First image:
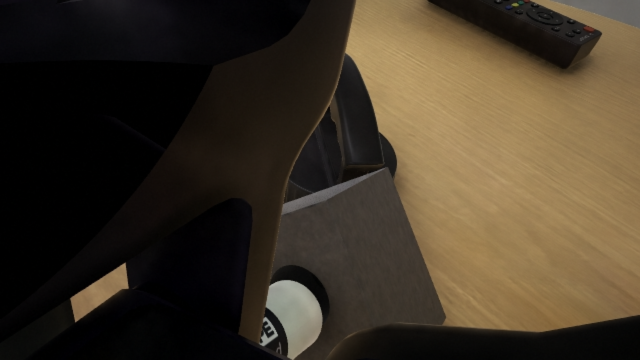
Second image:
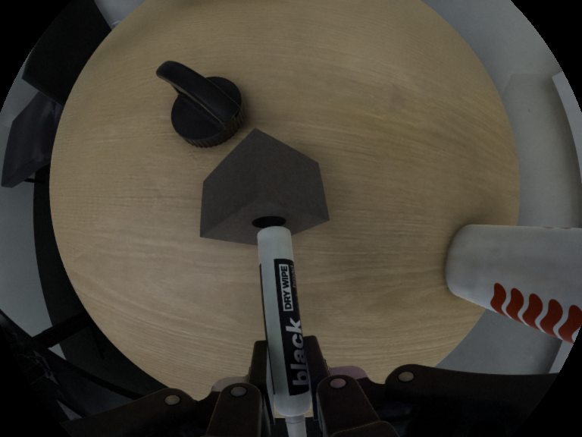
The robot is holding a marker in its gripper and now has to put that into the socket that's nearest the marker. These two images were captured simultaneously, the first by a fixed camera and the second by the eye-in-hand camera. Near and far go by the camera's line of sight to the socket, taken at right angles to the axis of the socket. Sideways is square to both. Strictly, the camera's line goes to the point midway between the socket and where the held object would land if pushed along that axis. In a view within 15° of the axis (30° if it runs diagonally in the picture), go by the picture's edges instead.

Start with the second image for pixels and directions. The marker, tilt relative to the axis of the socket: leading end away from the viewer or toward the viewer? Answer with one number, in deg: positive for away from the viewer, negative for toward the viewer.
10

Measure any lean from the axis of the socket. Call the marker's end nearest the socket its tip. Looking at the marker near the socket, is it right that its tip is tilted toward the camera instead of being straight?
No

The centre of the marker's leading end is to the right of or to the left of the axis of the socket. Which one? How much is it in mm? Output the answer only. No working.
2.2 mm right

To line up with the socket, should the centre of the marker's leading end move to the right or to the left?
Left

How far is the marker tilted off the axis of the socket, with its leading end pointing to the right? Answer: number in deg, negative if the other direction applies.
0

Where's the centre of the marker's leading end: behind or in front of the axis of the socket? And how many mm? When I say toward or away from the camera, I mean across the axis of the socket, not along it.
0.2 mm in front
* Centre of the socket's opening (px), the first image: (298, 298)
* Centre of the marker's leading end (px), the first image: (291, 314)
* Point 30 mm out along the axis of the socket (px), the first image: (226, 357)
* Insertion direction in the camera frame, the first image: [0.49, -0.22, 0.84]
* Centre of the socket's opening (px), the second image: (269, 222)
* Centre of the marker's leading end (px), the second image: (273, 234)
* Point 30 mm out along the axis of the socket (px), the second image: (273, 276)
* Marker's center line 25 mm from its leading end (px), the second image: (277, 278)
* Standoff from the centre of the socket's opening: 6.9 mm
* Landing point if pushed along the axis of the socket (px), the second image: (272, 222)
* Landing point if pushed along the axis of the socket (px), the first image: (305, 302)

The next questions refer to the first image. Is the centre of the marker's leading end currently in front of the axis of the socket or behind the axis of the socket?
In front

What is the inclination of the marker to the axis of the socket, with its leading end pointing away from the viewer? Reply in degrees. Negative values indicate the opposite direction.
10

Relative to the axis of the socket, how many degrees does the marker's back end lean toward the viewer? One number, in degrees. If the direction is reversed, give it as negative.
10

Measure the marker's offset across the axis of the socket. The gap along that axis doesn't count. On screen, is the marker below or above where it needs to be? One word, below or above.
below

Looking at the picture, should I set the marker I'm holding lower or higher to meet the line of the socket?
higher

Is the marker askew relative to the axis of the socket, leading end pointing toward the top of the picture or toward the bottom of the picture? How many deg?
3 degrees down

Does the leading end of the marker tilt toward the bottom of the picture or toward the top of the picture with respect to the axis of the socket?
Down
